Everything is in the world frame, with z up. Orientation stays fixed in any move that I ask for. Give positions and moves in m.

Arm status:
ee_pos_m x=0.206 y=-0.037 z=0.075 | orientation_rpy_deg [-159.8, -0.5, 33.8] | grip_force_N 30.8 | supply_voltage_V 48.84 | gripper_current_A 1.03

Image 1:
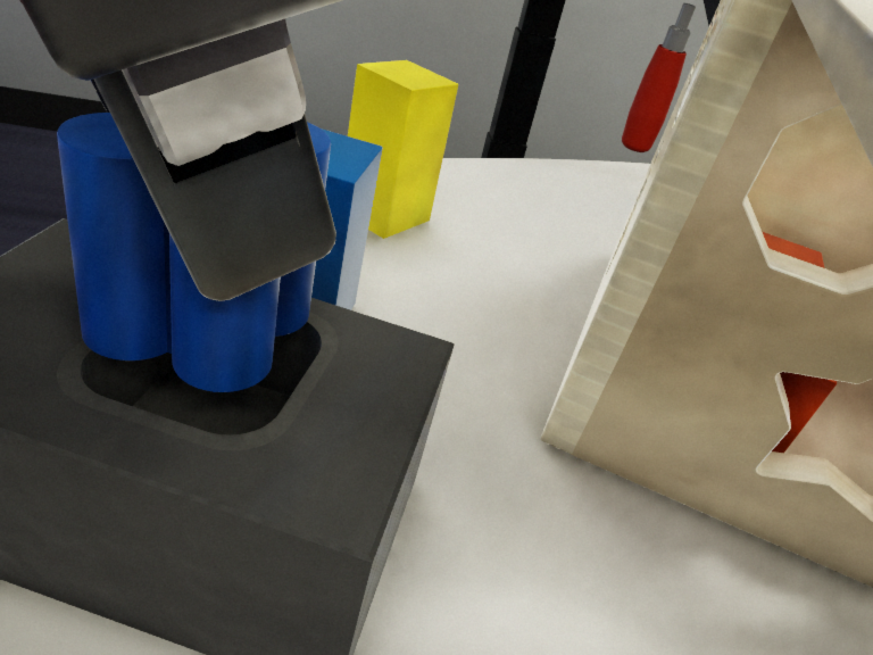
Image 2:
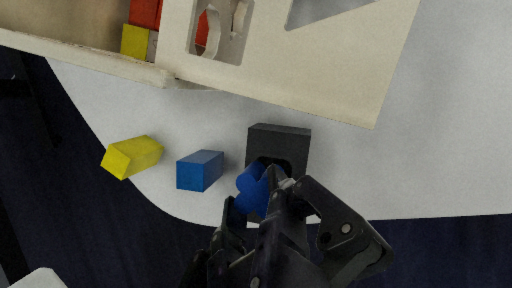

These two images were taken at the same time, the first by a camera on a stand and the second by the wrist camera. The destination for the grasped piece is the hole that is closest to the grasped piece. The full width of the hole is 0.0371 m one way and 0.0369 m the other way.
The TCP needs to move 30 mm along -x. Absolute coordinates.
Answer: x=0.176 y=-0.037 z=0.075
